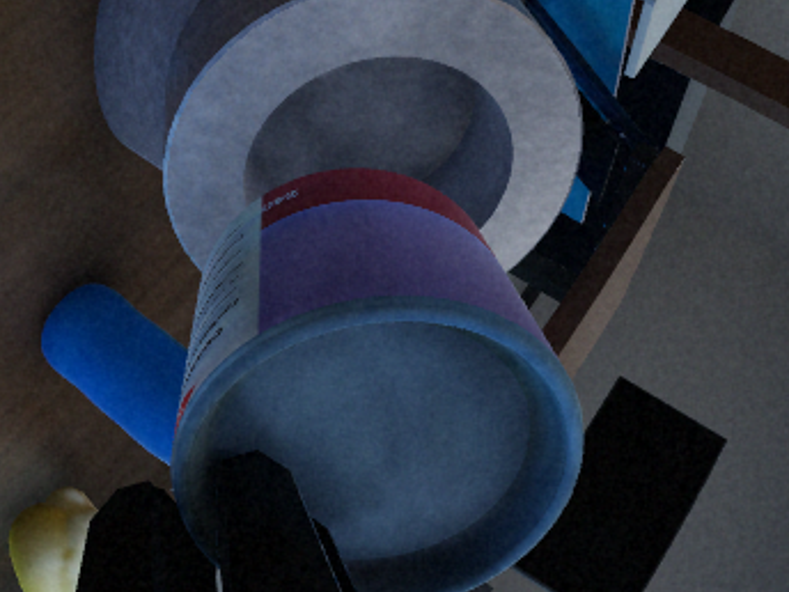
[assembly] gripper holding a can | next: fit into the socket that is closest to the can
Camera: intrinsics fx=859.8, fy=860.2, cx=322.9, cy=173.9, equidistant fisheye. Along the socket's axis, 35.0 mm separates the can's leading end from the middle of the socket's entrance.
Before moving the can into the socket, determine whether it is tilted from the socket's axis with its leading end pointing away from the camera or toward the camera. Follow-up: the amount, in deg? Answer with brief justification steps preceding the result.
If it were straight, the can would be seen about 46° from end-on
It's seen about 31° from end-on
Its tail end leans 46 - 31 = 15° toward the camera, so its leading end points away from the camera
So: Away, 15°
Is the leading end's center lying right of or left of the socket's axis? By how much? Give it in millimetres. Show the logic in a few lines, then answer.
Leading end at (349,307), socket at (381,178)
Gap along the axis ≈ 35.0 mm
Pushed straight in, it lands at (325,205)
Its miss has a component of 60.7 px left
Scale that way ≈ 4.17 px/mm
Offset = 60.7 / 4.17 = 14.6 mm
So: Left, 14.6 mm
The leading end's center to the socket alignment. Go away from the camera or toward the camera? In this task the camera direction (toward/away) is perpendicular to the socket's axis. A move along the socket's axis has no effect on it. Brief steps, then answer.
Leading end at (349,307), socket at (381,178)
Gap along the axis ≈ 35.0 mm
Pushed straight in, it lands at (325,205)
Its miss has a component of 10.7 px away from the camera
Scale that way ≈ 3.26 px/mm
Offset = 10.7 / 3.26 = 3.3 mm
So: Toward
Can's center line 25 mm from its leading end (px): (362,374)
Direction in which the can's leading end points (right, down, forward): [-0.07, -0.37, 0.93]
